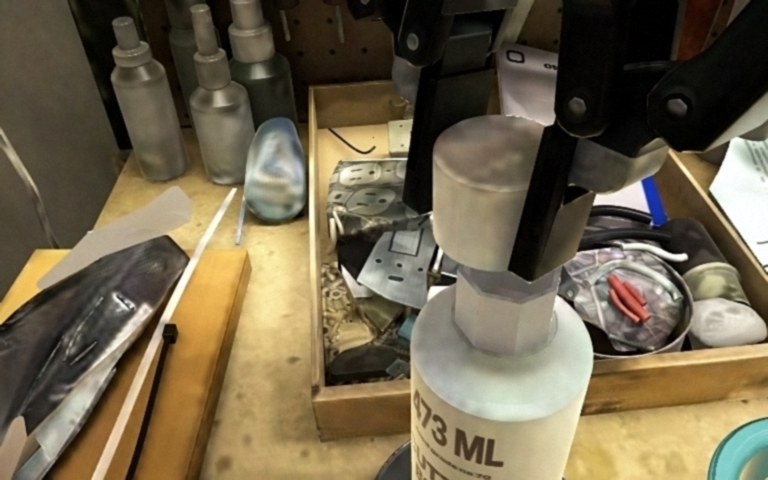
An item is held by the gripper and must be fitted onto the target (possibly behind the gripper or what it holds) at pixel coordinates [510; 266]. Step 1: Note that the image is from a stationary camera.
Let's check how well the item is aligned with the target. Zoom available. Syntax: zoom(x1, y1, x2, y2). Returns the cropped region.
zoom(380, 130, 620, 370)
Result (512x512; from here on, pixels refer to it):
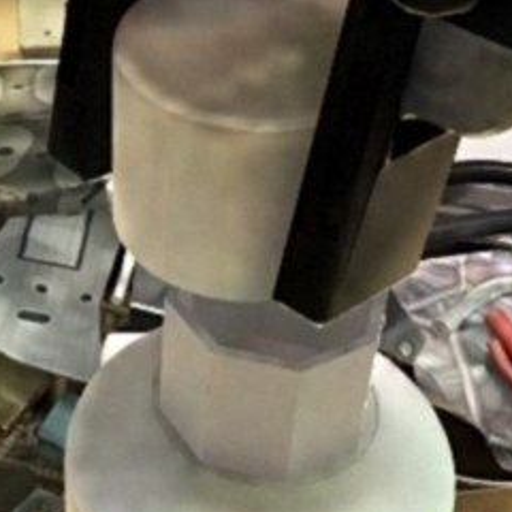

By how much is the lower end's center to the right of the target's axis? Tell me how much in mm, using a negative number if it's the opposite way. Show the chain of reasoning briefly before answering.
Lower end at (244, 214), target at (278, 290)
Gap along the axis ≈ 4.1 mm
Pushed straight on, it lands at (241, 238)
Its miss has a component of 41.9 px to the left
Scale that way ≈ 8.3 px/mm
Offset = 41.9 / 8.3 = 5.0 mm
Answer: -5.0

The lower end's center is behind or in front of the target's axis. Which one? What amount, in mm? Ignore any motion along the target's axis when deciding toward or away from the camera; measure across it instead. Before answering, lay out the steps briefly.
Lower end at (244, 214), target at (278, 290)
Gap along the axis ≈ 4.1 mm
Pushed straight on, it lands at (241, 238)
Its miss has a component of 46.8 px away from the viewer
Scale that way ≈ 5.42 px/mm
Offset = 46.8 / 5.42 = 8.6 mm
Answer: Behind, 8.6 mm

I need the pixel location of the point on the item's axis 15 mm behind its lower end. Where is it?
(252, 115)

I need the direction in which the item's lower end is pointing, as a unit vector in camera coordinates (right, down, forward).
[0.05, 0.76, 0.65]

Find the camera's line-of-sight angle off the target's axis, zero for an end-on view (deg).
47 degrees

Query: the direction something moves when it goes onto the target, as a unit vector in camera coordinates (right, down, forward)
[0.03, 0.76, 0.65]

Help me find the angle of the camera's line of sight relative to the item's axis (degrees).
50 degrees

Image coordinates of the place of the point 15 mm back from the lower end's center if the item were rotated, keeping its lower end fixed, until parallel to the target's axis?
(254, 115)
